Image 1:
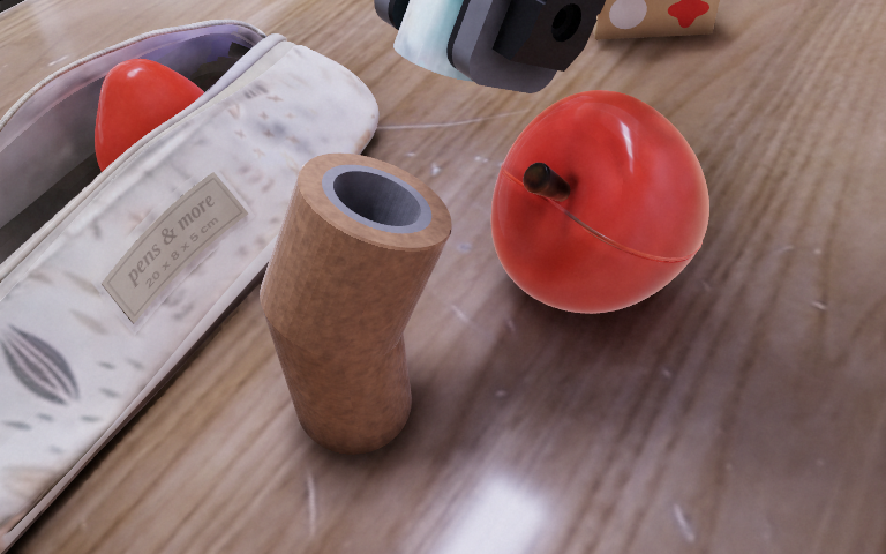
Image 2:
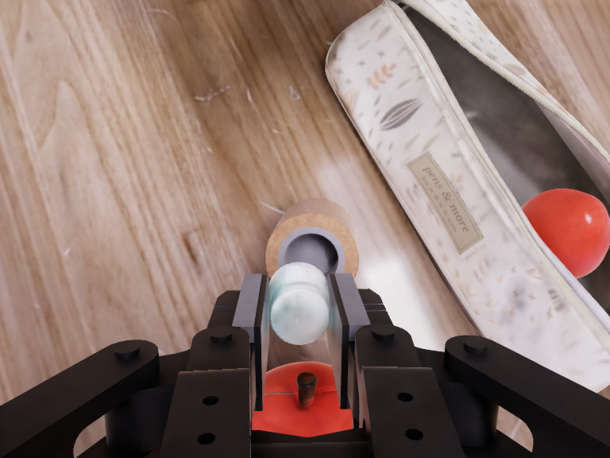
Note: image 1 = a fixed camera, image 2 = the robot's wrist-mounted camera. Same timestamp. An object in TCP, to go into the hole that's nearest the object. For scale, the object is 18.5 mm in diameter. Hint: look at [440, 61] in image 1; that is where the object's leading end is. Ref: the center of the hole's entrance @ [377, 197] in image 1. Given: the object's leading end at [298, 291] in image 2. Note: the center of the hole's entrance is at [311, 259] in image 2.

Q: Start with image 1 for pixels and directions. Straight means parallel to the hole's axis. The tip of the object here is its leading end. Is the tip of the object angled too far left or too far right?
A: Too far right
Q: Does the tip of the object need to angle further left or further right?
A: Further left
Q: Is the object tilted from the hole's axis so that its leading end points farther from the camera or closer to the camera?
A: closer
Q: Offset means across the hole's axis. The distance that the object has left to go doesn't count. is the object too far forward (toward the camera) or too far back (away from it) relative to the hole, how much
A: too far forward, 0.9 mm
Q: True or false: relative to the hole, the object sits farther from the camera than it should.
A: False
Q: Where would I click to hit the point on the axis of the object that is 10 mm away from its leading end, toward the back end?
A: [457, 9]
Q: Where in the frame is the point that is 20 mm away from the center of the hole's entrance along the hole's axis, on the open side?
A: [411, 116]
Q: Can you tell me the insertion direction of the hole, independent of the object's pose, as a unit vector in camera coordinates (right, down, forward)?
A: [-0.37, 0.76, 0.54]
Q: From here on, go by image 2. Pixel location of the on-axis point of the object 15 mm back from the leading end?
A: [299, 310]
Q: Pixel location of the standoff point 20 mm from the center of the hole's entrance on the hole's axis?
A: [306, 277]
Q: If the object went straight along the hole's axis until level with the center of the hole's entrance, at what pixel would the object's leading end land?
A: [307, 260]
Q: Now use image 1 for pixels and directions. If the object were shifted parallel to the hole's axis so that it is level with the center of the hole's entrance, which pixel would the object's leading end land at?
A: [382, 201]
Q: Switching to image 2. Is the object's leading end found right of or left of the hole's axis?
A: left
